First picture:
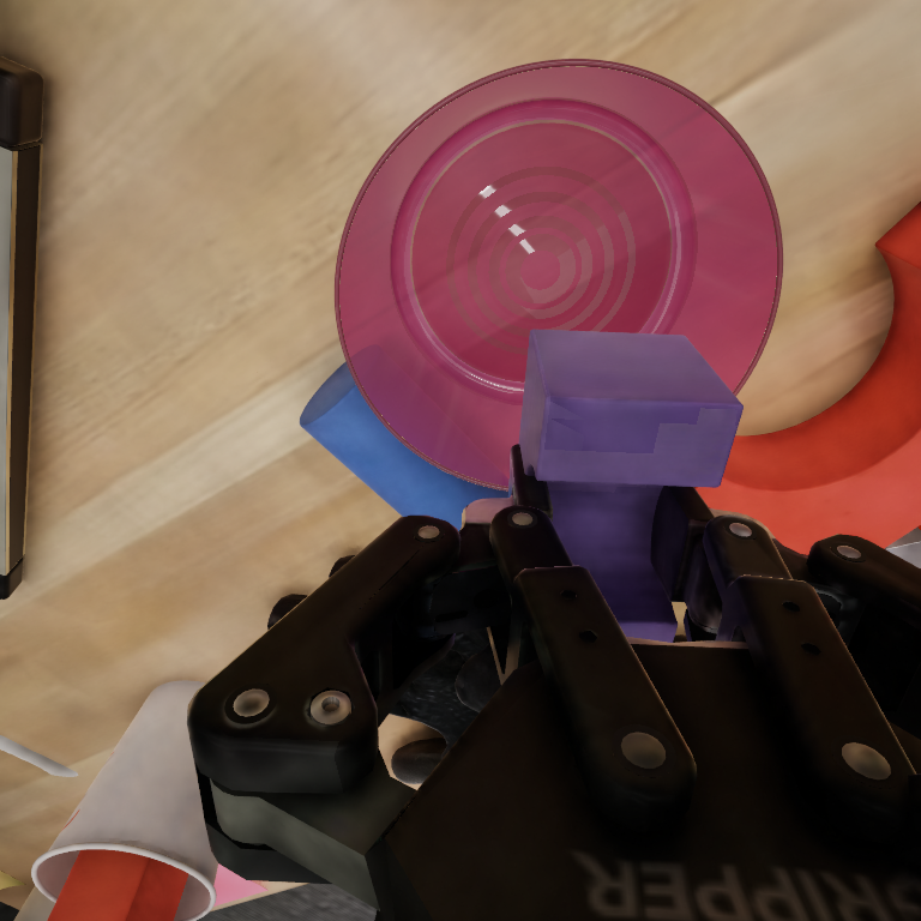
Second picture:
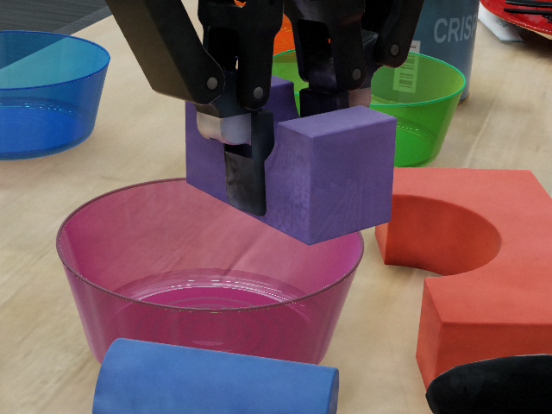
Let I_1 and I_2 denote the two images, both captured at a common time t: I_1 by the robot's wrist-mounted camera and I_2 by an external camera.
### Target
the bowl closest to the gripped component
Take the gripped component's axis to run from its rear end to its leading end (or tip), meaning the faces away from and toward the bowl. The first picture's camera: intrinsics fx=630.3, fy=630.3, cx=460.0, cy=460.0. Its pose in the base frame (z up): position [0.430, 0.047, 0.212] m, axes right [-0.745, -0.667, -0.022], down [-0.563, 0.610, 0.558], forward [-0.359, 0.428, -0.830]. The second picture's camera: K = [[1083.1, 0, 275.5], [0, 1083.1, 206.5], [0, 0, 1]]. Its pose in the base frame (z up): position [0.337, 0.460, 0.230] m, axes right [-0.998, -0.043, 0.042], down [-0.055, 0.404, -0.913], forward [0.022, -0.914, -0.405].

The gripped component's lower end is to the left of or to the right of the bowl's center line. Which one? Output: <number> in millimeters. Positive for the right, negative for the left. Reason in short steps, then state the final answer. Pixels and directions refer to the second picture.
Leading end at x=283, y=202, bowl at x=211, y=235
Gap along the axis ≈ 23.5 mm
Pushed straight in, it lands at x=281, y=259
Its miss has a component of 70.4 px to the right
Scale that way ≈ 2.62 px/mm
Offset = 70.4 / 2.62 = 26.9 mm
=> 26.9
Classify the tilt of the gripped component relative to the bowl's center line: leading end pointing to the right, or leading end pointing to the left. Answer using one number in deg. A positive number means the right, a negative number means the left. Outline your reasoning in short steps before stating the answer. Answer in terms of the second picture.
Leading end at x=283, y=202
30 mm back along its center line: x=285, y=123
If it were straight, that would be at x=287, y=124
The difference has a component of 2.1 px to the left
At about 2.82 px/mm, that's 2.1 / 2.82 = 0.7 mm
Its rear end leans asin(0.7 / 30) = 1° that way, so its leading end points to the right
=> 1
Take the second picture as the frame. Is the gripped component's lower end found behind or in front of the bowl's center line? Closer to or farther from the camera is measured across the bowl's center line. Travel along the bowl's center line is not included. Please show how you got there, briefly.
The second picture: leading end at x=283, y=202, bowl at x=211, y=235
The first picture: leading end at x=585, y=465, bowl at x=553, y=318
Let g be the gap along the axis, d the offset away from the second picture's camera, and s the offset to the right in the second picture
s ≈ 26.9 mm
In the second picture it looks 12.5 mm out along the axis: 0.9 g + 0.43 d - 0.02 s = 12.5
In the first picture it looks -2.0 mm across the axis (right is positive): 0.84 d + 0.54 s = -2.0
Solving: g = 23.9 mm, d = -19.7 mm
=> In front
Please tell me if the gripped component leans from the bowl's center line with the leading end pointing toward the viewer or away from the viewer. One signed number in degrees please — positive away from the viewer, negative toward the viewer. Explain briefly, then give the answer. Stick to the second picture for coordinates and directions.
Leading end at x=283, y=202
30 mm back along its center line: x=285, y=123
If it were straight, that would be at x=287, y=124
The difference has a component of 1.2 px away from the viewer
At about 0.95 px/mm, that's 1.2 / 0.95 = 1.3 mm
Its rear end leans asin(1.3 / 30) = 2° that way, so its leading end points toward the viewer
=> -2
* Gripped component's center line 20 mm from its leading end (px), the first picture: x=598, y=508
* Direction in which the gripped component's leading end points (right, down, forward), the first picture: [0.01, -0.52, 0.86]
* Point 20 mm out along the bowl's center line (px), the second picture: x=212, y=187
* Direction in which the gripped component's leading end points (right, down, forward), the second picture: [-0.02, 0.93, 0.37]
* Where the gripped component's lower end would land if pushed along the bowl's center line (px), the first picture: x=574, y=420
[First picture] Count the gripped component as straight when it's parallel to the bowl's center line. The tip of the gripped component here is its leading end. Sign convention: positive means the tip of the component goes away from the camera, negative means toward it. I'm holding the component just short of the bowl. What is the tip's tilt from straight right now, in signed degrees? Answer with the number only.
3
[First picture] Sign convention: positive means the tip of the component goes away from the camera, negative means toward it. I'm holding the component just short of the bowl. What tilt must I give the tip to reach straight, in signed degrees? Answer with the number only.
-3
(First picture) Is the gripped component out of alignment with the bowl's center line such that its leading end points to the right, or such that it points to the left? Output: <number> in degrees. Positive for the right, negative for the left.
-1
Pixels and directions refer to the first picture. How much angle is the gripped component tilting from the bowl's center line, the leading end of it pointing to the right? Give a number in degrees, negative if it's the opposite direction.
-1
